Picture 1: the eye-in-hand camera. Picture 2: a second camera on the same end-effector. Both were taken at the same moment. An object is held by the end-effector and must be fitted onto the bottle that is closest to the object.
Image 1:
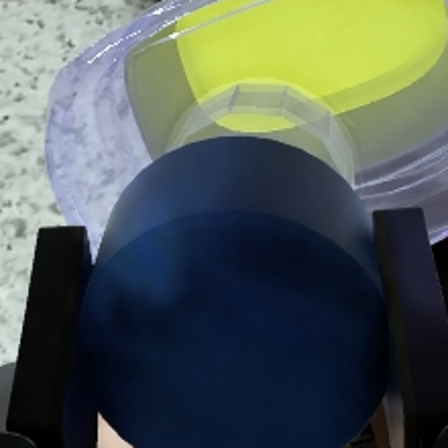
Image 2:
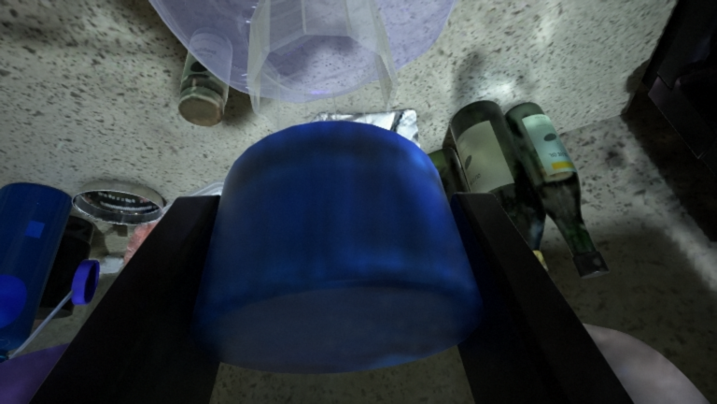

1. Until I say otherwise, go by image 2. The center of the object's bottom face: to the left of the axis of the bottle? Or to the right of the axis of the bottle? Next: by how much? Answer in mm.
0 mm
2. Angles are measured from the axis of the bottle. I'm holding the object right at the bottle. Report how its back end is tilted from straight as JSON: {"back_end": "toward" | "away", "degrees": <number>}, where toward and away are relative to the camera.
{"back_end": "toward", "degrees": 10}
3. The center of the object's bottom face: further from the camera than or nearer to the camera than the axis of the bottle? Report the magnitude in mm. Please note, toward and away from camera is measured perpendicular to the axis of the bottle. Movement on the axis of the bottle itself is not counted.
0 mm
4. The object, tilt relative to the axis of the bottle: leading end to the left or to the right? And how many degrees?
Right, 2°
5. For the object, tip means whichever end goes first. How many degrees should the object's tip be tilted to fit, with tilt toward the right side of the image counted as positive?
-2°
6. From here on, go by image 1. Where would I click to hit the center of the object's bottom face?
(239, 259)
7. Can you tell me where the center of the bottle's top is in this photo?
(252, 204)
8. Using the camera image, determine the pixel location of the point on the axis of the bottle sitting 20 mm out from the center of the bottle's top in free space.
(243, 238)
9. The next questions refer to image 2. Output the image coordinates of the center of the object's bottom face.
(335, 203)
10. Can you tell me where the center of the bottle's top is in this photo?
(325, 98)
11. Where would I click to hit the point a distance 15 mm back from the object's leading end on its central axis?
(338, 272)
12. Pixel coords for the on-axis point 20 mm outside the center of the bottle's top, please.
(331, 165)
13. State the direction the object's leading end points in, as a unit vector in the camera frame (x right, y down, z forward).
[-0.08, -0.78, 0.62]
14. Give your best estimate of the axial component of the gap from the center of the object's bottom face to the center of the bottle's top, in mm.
30 mm
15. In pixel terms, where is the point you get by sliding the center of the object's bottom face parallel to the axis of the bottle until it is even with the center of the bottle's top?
(324, 97)
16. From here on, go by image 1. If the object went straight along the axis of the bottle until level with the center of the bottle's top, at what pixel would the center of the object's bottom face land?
(252, 205)
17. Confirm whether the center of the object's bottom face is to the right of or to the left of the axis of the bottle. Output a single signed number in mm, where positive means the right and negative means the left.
0
